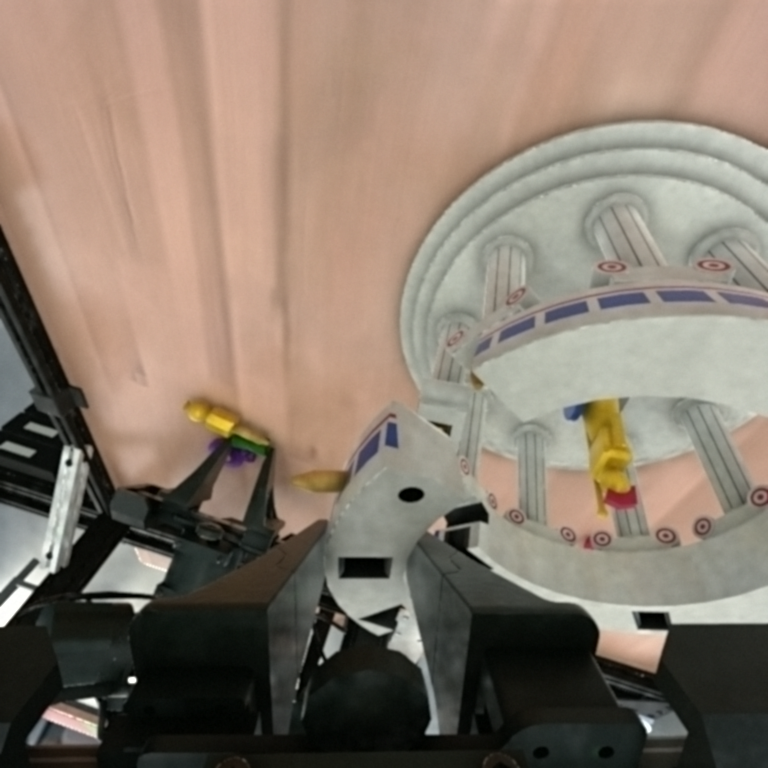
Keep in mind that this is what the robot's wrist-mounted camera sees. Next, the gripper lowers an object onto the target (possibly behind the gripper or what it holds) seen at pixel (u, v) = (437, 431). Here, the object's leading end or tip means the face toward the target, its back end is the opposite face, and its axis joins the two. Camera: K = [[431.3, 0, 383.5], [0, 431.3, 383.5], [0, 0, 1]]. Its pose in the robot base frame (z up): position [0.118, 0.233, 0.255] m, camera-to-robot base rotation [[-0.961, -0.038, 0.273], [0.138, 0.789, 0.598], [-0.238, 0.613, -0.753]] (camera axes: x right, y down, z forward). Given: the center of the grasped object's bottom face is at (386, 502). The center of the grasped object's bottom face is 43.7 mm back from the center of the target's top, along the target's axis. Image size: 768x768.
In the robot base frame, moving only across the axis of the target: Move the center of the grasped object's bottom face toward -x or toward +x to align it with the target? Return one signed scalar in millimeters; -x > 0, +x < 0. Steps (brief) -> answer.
Move to the right ≈ 14.3 mm, along [-0.97, 0.25, 0.00]
Move further from the camera ≈ -2.2 mm, along [0.25, 0.97, 0.00]
x: 14.3 × -0.97 + -2.2 × 0.25 = -14.4 mm
=> 14.4

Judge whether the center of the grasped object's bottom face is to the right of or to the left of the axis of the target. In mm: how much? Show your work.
Leading end at (386, 502), target at (437, 431)
Gap along the axis ≈ 43.7 mm
Pushed straight on, it lands at (407, 427)
Its miss has a component of 30.5 px to the left
Scale that way ≈ 2.13 px/mm
Offset = 30.5 / 2.13 = 14.3 mm
=> 14.3 mm left

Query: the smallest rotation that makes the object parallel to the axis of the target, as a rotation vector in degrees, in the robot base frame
[3, 15, 0]

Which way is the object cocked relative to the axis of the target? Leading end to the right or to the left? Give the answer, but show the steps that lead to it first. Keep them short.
Leading end at (386, 502)
20 mm back along its center line: (387, 549)
If it were straight, that would be at (373, 547)
The difference has a component of 14.5 px to the right
At about 2.76 px/mm, that's 14.5 / 2.76 = 5.3 mm
Its back end leans asin(5.3 / 20) = 15° that way, so its leading end points to the left
=> left

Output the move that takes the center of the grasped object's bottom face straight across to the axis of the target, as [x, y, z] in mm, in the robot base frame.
[-14.4, 1.5, 0.0]

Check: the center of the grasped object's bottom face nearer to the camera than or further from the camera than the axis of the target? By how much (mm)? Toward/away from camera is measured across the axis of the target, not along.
2.2 mm further

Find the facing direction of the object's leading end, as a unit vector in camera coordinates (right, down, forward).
[-0.03, -0.64, 0.77]

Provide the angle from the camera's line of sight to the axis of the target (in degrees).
45

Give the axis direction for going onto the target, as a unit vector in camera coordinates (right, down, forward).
[0.24, -0.61, 0.75]

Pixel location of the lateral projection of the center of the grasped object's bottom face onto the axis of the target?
(422, 509)

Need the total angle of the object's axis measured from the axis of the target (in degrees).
15
